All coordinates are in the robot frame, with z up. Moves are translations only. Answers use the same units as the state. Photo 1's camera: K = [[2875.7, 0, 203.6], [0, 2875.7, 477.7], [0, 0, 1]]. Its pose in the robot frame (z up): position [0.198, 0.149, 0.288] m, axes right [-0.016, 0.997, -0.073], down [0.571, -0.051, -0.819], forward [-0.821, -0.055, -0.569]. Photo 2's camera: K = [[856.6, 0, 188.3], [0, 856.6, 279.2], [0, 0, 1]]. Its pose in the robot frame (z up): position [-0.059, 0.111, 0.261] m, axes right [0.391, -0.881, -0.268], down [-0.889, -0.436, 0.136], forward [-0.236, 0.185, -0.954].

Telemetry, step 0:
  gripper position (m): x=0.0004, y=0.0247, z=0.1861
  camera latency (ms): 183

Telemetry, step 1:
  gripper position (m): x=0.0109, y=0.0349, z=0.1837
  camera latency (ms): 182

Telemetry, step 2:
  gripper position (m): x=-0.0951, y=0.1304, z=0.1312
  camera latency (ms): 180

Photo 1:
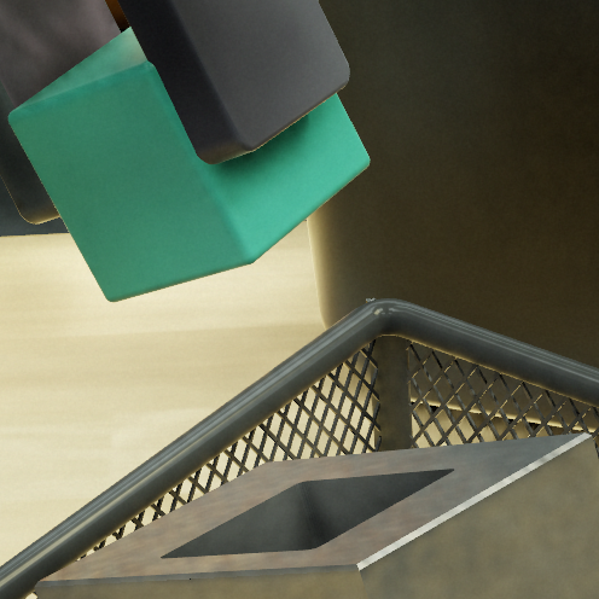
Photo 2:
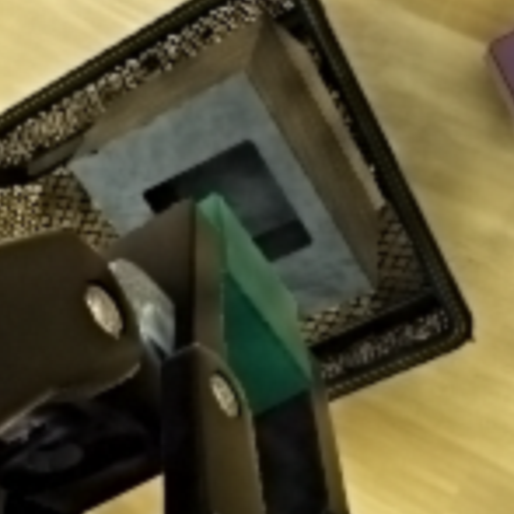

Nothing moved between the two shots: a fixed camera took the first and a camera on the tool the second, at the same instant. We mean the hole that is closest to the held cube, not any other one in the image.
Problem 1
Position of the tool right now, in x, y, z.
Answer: x=-0.0951, y=0.1304, z=0.1312

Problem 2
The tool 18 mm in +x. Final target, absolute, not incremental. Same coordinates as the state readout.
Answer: x=-0.0771, y=0.1304, z=0.1312

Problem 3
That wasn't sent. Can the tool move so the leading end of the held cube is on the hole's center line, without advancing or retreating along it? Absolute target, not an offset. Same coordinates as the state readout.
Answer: x=-0.1015, y=0.1278, z=0.1279

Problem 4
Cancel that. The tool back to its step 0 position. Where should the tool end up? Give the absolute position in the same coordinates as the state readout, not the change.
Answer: x=0.0004, y=0.0247, z=0.1861

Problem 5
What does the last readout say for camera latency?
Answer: 180 ms
